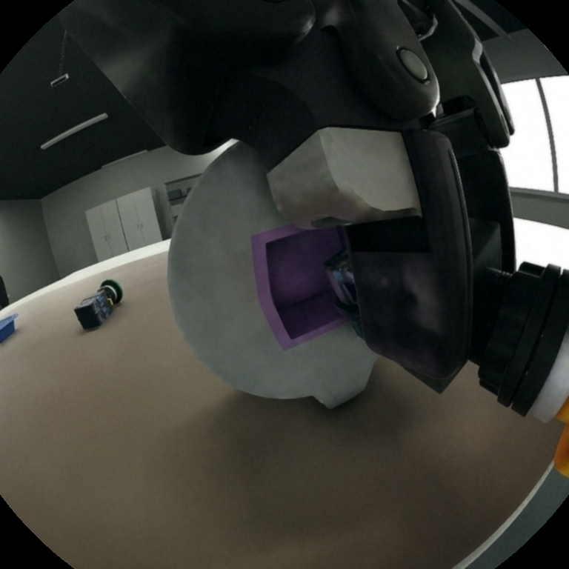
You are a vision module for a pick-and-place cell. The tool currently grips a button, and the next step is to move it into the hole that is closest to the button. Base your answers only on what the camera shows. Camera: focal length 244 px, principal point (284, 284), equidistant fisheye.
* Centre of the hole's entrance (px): (331, 275)
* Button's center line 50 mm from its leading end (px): (519, 330)
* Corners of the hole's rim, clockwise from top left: (257, 245), (372, 212), (381, 297), (284, 342)
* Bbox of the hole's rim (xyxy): [257, 212, 381, 342]
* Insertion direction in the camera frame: [-0.36, -0.27, 0.89]
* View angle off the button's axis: 44.3°
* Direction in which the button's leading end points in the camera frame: [-0.37, -0.26, 0.89]
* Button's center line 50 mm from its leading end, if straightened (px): (518, 332)
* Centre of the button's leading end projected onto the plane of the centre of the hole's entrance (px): (370, 272)
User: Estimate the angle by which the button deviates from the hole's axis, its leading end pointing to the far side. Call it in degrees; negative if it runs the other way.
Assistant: -0.1
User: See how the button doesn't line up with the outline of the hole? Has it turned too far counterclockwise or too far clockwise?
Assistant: counterclockwise
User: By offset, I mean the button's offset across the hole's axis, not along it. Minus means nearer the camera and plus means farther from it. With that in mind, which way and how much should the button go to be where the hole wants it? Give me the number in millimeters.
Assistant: -14.4 mm
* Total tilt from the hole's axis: 0.5°
